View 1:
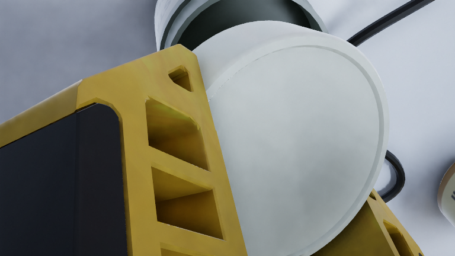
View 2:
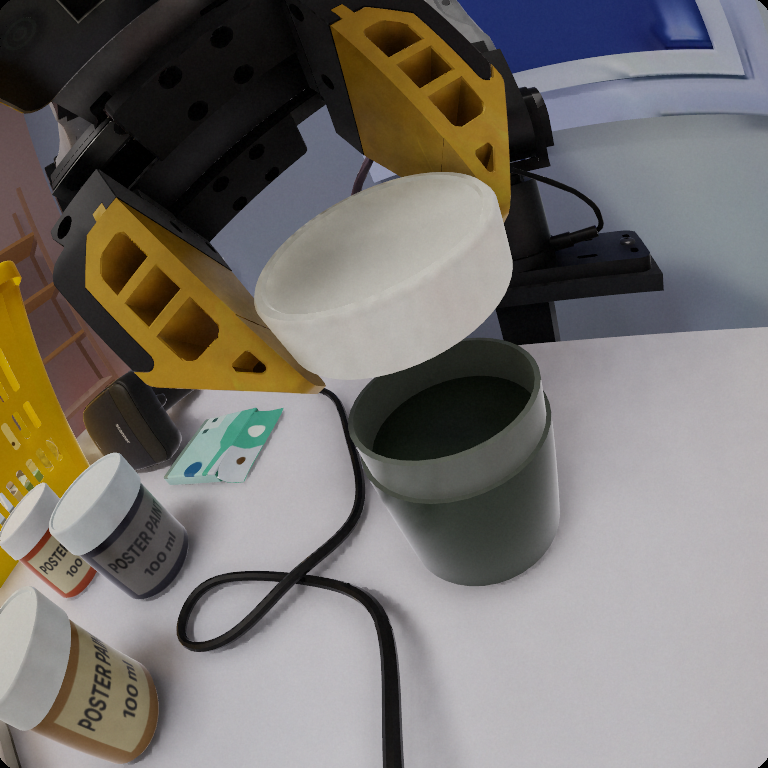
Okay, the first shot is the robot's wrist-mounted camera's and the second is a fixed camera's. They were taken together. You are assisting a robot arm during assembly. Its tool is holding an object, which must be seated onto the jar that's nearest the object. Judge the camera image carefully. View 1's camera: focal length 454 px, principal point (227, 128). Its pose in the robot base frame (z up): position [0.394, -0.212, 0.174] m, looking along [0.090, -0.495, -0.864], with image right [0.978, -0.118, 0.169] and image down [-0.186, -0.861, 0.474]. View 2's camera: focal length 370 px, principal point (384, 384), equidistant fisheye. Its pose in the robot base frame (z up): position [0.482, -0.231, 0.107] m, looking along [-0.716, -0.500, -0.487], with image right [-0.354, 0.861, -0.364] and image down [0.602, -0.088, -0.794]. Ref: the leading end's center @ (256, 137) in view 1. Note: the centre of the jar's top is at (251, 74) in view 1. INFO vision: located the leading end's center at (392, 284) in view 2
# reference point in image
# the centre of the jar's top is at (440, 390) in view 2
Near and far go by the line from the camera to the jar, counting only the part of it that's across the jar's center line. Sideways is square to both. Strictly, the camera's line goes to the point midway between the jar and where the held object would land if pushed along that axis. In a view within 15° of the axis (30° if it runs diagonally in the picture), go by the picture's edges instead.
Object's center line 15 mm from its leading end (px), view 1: (291, 164)
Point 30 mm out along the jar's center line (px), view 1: (280, 124)
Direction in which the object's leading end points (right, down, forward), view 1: [-0.43, -0.34, 0.83]
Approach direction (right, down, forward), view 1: [-0.17, -0.47, 0.86]
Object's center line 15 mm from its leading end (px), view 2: (363, 229)
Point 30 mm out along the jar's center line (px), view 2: (396, 275)
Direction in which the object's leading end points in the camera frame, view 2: [0.39, 0.60, 0.70]
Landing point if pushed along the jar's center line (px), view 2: (428, 379)
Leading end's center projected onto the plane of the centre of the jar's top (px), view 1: (235, 91)

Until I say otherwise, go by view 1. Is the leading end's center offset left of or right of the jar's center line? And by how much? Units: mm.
Left, 6.3 mm

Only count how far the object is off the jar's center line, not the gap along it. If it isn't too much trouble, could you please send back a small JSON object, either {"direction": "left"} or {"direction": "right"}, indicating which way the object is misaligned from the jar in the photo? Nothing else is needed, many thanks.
{"direction": "left"}

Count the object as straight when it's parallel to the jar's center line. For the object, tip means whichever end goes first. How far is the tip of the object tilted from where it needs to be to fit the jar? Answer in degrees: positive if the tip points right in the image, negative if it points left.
-17°

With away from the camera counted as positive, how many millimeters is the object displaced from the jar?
2.5 mm

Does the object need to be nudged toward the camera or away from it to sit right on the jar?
Toward it

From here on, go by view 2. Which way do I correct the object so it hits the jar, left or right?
right
